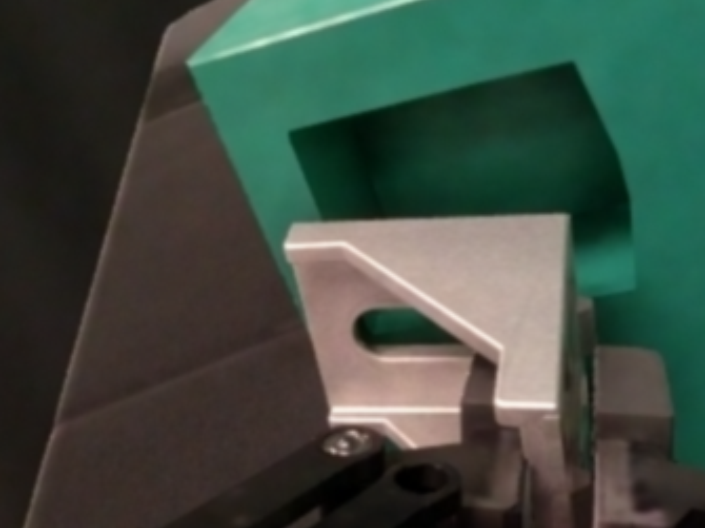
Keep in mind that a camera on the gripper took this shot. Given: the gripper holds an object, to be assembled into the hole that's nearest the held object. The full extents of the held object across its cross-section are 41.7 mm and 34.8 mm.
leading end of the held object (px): (448, 308)
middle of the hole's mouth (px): (468, 209)
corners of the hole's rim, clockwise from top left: (284, 131), (590, 52), (654, 287), (370, 335)
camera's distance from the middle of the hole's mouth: 13.3 cm
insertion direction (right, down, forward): [0.22, -0.47, 0.85]
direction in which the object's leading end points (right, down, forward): [0.22, -0.48, 0.85]
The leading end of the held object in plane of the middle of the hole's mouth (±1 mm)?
yes
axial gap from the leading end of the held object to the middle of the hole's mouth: 0.5 mm
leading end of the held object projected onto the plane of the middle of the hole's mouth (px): (448, 306)
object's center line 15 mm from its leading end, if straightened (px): (434, 372)
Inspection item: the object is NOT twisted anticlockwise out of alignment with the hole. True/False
True
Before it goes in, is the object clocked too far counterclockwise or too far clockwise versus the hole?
clockwise
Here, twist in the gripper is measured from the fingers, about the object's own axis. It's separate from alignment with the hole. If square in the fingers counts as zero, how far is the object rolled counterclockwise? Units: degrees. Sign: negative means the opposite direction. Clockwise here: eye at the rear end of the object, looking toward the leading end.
5
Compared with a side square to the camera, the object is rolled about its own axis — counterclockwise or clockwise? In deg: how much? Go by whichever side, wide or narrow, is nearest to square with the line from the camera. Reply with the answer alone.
19 degrees counterclockwise
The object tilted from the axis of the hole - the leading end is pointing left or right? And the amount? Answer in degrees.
0 degrees
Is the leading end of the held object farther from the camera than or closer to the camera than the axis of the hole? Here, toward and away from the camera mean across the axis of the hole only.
farther
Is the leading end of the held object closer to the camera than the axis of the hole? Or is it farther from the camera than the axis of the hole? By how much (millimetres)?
17.1 mm farther
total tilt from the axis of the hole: 0 degrees
